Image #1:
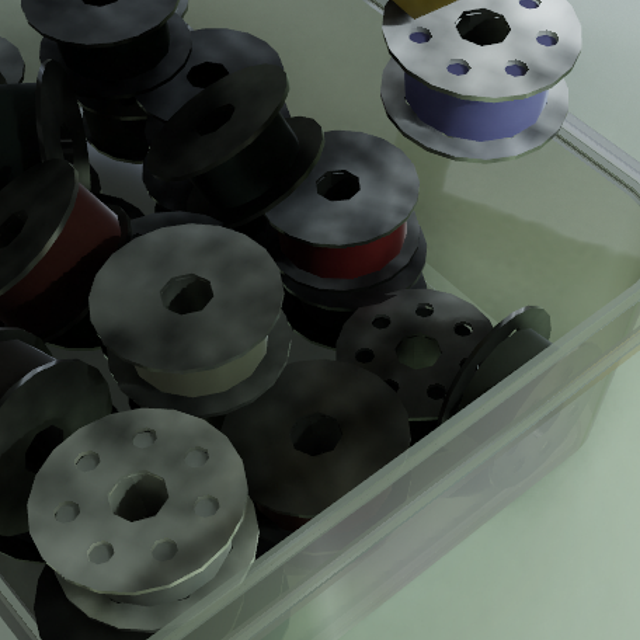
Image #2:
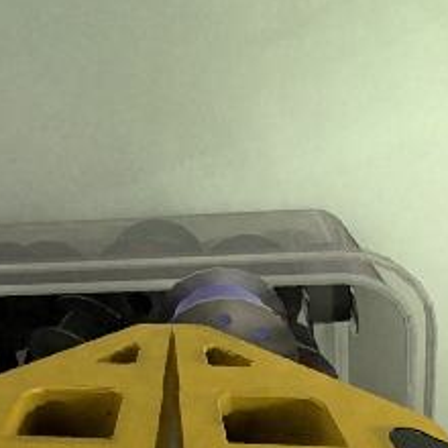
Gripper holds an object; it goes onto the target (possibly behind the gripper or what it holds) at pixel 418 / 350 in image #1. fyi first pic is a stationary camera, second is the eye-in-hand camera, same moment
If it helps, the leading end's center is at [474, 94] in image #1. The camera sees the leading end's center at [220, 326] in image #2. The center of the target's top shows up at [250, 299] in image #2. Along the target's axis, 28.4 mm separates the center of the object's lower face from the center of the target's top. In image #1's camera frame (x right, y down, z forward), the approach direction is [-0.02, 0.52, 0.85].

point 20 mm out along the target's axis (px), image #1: [417, 236]
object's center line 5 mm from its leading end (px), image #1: [479, 57]
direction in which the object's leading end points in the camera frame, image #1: [-0.08, 0.48, 0.87]
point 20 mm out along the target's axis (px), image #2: [257, 363]
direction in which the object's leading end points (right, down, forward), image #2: [0.04, -0.29, 0.96]
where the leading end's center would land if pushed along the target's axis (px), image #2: [217, 241]
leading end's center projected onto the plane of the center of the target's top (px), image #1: [467, 272]
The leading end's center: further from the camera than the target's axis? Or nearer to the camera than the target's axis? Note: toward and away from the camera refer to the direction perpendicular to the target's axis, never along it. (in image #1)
further
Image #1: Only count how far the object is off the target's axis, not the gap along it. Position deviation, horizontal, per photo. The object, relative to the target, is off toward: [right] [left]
Right
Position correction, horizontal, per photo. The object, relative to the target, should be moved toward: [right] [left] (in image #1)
Left
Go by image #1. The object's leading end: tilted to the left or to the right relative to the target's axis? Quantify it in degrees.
left, 3°
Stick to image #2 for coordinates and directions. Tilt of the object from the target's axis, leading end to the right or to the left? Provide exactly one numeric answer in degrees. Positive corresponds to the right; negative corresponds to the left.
-4
